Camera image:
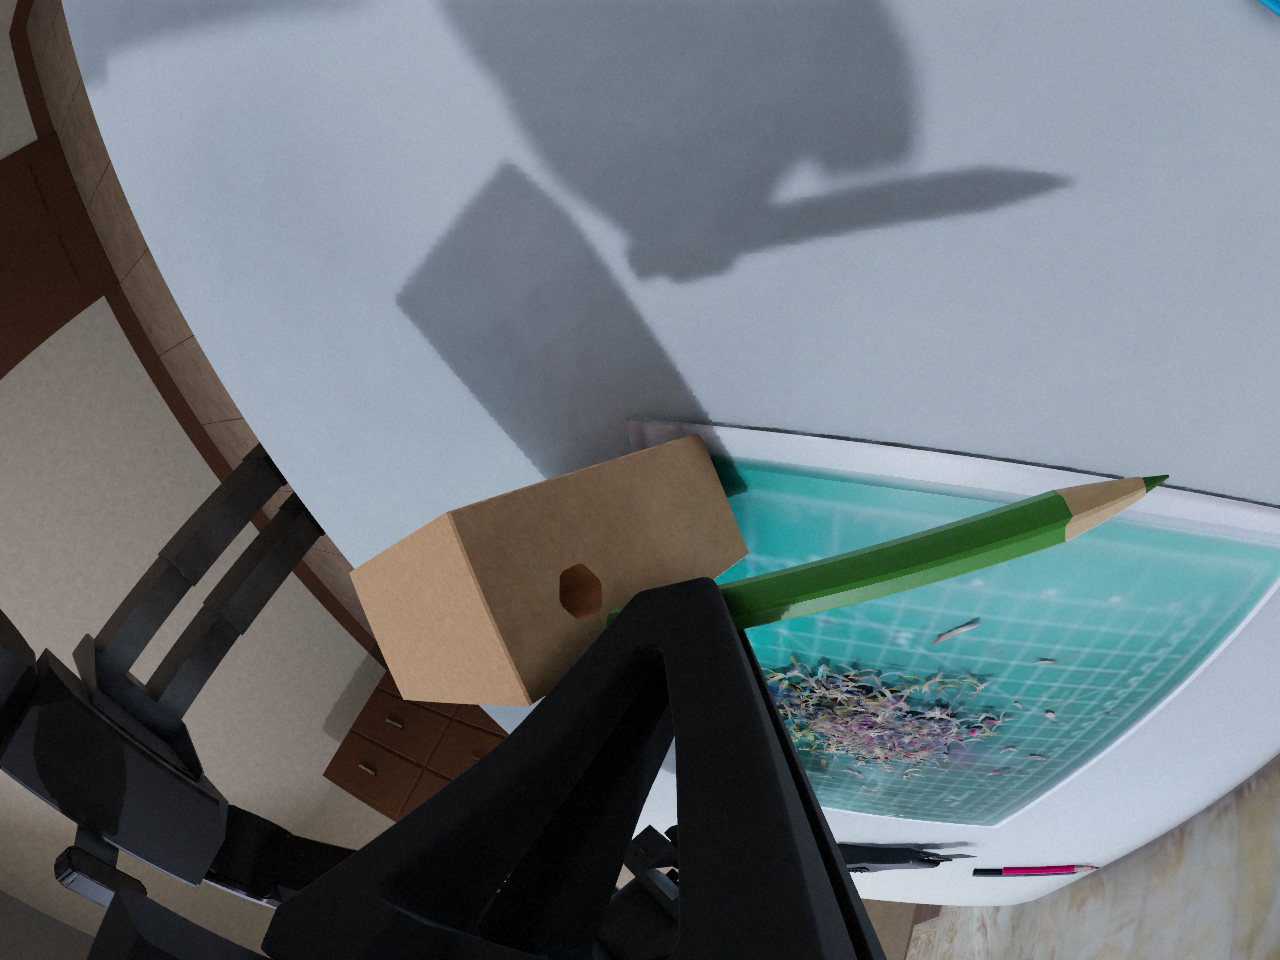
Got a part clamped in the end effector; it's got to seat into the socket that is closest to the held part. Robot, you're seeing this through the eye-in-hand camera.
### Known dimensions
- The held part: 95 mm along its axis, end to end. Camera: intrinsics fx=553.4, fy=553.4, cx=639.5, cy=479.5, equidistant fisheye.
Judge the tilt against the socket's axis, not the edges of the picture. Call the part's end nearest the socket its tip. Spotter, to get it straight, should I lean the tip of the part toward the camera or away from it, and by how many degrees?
Away from the camera, 15°
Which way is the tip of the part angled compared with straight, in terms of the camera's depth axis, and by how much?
Toward the camera, 15°
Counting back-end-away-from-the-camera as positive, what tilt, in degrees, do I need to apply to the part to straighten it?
-15 degrees
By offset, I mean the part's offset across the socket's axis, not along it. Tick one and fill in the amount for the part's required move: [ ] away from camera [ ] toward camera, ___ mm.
Toward camera, 2 mm
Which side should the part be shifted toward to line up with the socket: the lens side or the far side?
the lens side
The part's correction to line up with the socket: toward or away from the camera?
Toward
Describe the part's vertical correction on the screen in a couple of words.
Move it up
